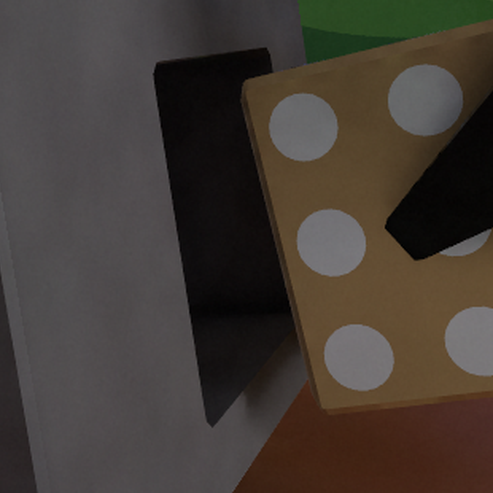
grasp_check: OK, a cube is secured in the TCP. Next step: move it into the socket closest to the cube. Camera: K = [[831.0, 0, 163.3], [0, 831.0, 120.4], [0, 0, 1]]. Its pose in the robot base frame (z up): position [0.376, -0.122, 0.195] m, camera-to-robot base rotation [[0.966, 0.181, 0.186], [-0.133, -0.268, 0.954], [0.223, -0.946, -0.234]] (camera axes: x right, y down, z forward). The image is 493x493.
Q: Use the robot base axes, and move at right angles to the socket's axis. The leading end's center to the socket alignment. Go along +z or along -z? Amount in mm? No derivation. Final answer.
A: +z, 4.3 mm
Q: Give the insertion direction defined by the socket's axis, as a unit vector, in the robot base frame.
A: [-0.76, 0.50, -0.40]
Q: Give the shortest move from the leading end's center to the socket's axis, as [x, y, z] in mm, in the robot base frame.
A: [-8.6, -9.6, 4.3]
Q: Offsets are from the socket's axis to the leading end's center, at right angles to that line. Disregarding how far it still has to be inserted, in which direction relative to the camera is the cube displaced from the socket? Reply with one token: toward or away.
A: away
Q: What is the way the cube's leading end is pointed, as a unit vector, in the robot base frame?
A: [-0.79, 0.36, -0.49]
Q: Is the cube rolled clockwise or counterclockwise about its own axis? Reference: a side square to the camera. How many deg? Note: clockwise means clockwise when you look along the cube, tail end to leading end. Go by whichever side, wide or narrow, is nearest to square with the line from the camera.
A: Counterclockwise, 10°
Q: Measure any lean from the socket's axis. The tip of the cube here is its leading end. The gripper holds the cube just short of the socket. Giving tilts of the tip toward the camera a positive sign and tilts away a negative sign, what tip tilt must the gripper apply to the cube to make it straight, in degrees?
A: -7°
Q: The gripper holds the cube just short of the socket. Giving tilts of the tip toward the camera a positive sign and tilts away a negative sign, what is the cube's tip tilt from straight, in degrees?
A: +7°
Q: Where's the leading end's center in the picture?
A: [298, 217]
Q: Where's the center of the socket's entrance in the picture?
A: [243, 209]
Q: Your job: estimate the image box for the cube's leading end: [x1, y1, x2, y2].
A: [232, 71, 345, 420]
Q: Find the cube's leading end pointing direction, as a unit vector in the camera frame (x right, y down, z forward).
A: [-0.92, 0.22, 0.31]
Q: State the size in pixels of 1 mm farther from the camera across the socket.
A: 2.1
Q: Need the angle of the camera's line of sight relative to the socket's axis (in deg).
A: 69°
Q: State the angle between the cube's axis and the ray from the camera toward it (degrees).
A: 79°
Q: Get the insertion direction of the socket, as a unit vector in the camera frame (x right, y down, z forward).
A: [-0.89, 0.11, 0.43]
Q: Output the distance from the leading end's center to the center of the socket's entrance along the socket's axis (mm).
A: 5.5 mm
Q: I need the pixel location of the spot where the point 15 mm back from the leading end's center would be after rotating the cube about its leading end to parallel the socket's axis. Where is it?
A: [381, 212]
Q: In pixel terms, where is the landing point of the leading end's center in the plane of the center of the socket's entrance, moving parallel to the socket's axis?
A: [270, 219]
